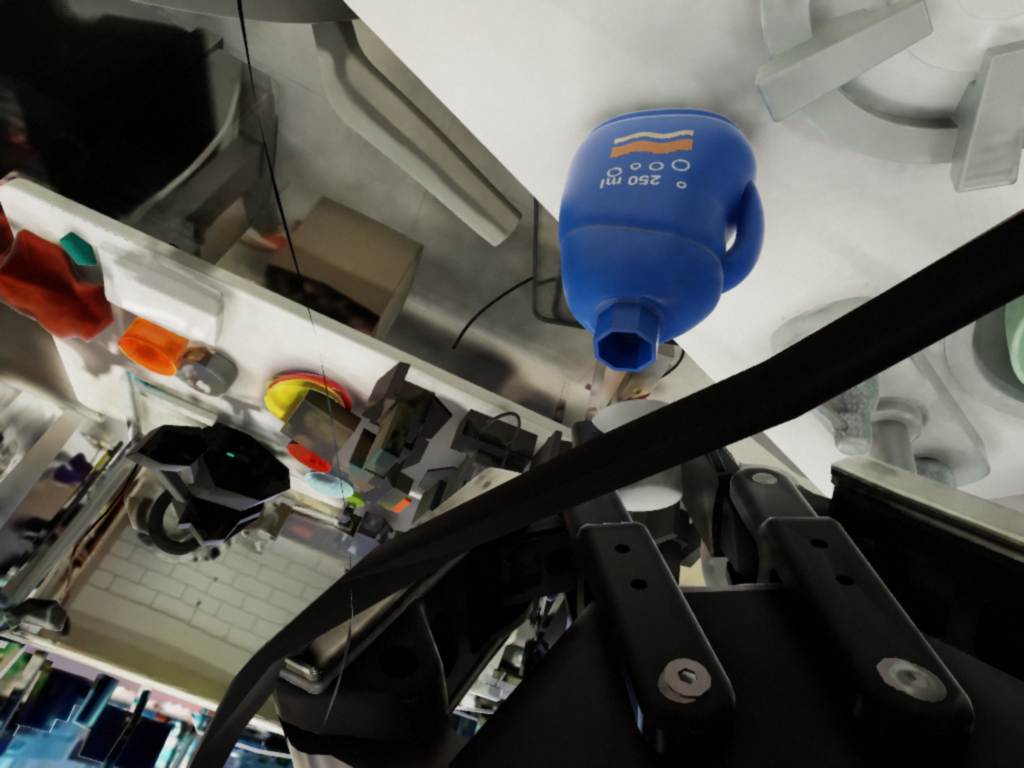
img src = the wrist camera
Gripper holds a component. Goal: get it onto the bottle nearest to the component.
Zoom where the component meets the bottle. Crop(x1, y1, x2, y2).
crop(550, 270, 790, 510)
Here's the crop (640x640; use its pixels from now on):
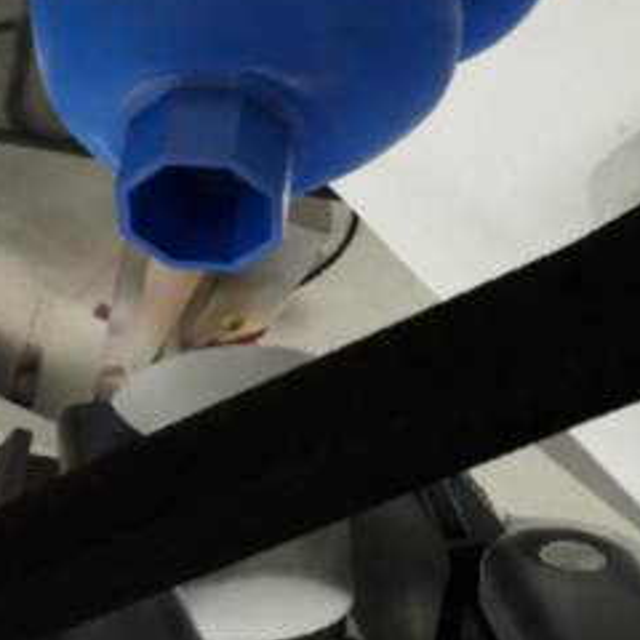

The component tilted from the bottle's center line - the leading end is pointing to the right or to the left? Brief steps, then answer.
Leading end at (229, 399)
20 mm back along its center line: (253, 579)
If it were straight, that would be at (207, 563)
The difference has a component of 49.2 px to the right
At about 10.47 px/mm, that's 49.2 / 10.47 = 4.7 mm
Its tail end leans asin(4.7 / 20) = 14° that way, so its leading end points to the left
Answer: Left

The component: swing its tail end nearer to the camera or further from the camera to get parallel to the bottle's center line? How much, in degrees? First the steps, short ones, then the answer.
If it were straight, the component would be seen about 54° from end-on
It's seen about 63° from end-on
Its tail end leans 63 - 54 = 9° further from the camera, so its leading end points nearer to the camera
Answer: Nearer, 9 degrees

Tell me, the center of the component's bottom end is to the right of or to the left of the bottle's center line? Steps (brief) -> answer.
Leading end at (229, 399), bottle at (199, 216)
Gap along the axis ≈ 22.9 mm
Pushed straight on, it lands at (251, 239)
Its miss has a component of 55.6 px to the right
Scale that way ≈ 8.97 px/mm
Offset = 55.6 / 8.97 = 6.2 mm
Answer: Right

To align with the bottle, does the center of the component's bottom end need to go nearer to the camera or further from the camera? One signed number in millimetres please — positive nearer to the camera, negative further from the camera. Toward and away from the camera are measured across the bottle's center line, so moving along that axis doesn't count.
2.7

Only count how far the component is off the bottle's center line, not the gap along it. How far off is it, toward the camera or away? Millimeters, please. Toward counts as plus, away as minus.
-2.7 mm
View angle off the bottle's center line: 47 degrees
